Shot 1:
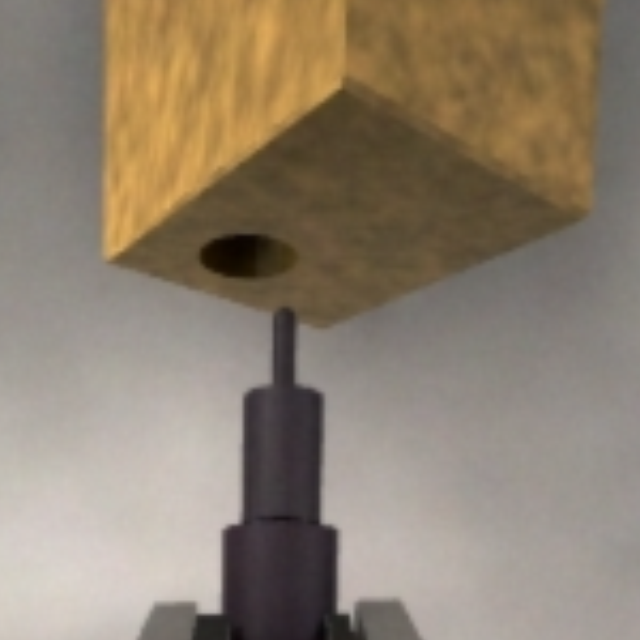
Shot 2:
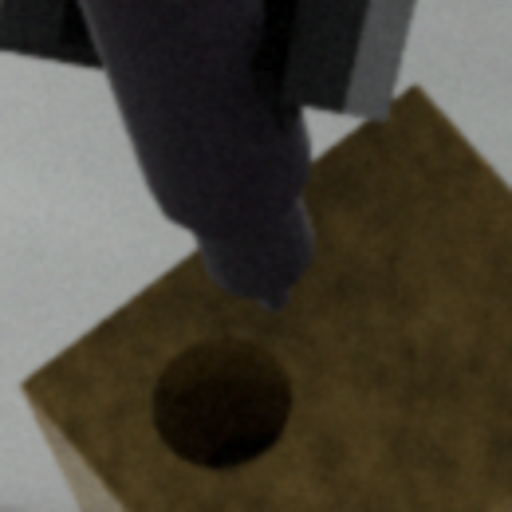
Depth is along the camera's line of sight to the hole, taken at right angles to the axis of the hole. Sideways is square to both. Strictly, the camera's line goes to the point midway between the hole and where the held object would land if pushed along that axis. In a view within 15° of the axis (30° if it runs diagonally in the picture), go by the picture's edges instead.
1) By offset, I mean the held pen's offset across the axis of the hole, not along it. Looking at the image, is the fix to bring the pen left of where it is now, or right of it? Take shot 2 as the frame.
The fix is to bring it left.

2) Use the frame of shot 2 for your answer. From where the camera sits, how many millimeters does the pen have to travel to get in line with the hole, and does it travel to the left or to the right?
6.1 mm, to the left

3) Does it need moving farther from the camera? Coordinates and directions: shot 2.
No.

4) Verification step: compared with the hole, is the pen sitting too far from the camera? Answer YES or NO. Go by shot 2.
YES
